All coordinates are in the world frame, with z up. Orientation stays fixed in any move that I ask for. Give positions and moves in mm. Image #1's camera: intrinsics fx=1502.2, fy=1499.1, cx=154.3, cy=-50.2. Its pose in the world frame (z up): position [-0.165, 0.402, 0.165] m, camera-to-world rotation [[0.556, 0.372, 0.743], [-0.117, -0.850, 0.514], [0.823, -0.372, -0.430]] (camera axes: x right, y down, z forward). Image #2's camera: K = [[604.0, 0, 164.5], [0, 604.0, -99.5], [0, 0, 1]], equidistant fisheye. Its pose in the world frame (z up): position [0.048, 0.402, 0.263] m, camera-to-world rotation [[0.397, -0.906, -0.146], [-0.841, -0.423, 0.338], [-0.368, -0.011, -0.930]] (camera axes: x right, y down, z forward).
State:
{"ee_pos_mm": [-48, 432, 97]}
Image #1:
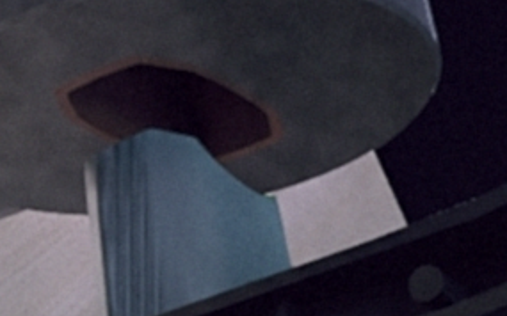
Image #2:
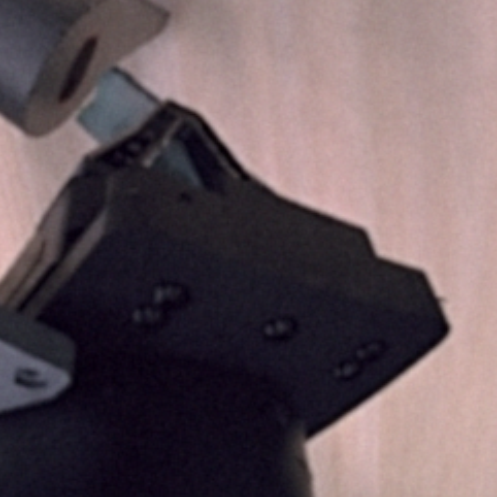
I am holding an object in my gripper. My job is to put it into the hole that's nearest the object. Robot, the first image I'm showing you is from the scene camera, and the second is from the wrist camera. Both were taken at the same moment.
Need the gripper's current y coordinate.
432 mm

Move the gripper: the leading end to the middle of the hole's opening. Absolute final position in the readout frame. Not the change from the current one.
[-45, 442, 95]
